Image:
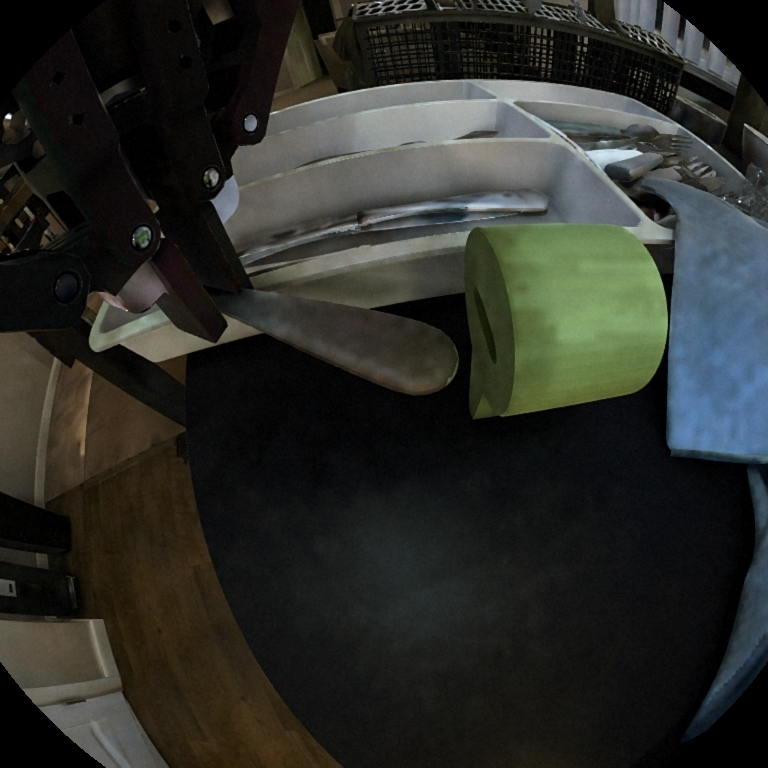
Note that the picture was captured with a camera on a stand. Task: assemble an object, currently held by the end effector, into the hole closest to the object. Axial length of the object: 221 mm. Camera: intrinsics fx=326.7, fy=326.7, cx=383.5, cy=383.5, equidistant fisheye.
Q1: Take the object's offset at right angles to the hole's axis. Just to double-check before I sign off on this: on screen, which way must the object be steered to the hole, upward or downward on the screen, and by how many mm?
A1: Upward, 10.8 mm
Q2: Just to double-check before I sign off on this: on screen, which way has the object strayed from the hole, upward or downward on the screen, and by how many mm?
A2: Downward, 10.8 mm
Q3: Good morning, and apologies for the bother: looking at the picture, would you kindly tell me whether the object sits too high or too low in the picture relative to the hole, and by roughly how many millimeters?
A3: Too low, by 10.8 mm
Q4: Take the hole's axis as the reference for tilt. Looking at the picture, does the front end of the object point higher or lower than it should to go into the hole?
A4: lower
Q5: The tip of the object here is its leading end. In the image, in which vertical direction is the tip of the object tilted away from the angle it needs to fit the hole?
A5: Down
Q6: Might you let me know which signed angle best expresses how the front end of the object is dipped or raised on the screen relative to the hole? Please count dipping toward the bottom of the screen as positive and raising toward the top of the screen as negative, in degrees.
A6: +26°
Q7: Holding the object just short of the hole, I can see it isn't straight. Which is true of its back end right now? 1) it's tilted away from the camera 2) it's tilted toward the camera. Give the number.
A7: 1
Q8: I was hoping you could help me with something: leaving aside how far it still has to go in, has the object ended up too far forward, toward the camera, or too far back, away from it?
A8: back
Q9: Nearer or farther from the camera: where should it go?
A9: nearer
